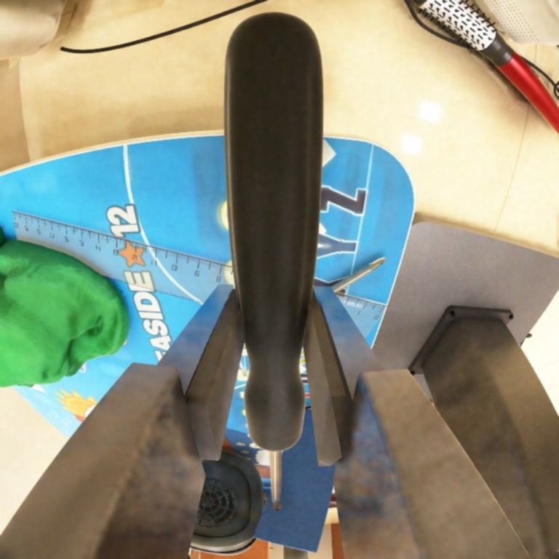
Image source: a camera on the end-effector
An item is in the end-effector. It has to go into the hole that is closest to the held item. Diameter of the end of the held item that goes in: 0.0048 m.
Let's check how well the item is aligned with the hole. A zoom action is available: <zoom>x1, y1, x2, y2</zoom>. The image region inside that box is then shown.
<zoom>230, 440, 330, 540</zoom>
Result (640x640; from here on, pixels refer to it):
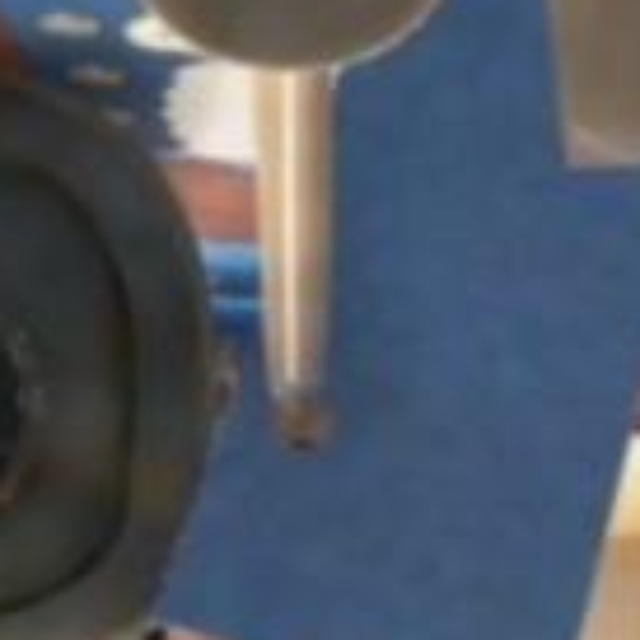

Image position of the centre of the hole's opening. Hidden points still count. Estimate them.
(302, 422)

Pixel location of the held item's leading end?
(297, 403)

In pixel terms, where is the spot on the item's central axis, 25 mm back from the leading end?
(296, 295)

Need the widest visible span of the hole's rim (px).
57 px

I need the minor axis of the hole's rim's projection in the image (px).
50 px

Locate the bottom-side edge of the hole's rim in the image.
(302, 447)

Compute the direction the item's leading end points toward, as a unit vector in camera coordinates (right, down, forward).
[0.00, 0.91, 0.41]

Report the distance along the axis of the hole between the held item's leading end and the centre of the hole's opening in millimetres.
Unclear when looking along the axis: roughly 11 to 32 mm. A side view would help.

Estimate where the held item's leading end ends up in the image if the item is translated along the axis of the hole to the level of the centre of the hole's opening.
(295, 437)

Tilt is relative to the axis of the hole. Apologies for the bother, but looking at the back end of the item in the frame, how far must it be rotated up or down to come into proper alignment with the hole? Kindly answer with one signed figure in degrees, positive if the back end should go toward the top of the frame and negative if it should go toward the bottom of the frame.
-12°

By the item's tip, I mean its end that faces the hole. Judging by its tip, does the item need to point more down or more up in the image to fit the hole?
up

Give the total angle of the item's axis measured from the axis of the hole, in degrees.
12°
